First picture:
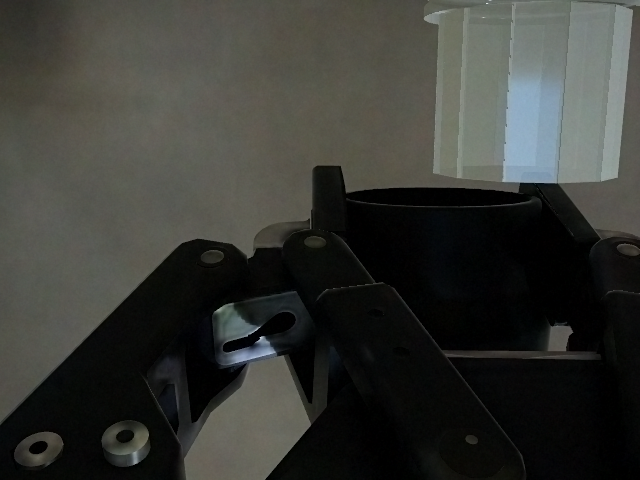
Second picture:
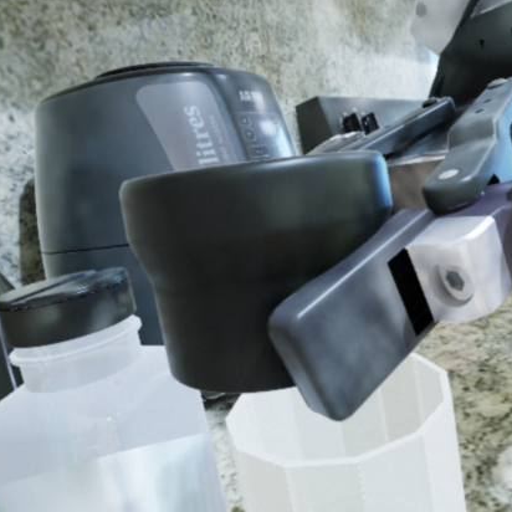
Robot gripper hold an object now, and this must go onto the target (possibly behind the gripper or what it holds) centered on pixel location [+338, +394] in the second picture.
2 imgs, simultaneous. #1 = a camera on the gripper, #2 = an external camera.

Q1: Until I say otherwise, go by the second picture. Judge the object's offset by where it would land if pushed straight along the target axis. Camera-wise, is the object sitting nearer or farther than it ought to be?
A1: farther

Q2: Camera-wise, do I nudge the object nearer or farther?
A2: nearer

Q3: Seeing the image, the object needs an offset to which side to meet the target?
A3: The right

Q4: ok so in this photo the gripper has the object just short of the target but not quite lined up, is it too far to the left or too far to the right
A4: too far to the left

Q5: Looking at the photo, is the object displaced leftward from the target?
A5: Yes

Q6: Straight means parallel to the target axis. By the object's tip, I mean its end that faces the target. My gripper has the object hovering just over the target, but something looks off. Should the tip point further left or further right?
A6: Further right.

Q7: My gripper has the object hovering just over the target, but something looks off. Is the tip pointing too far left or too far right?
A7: Too far left.
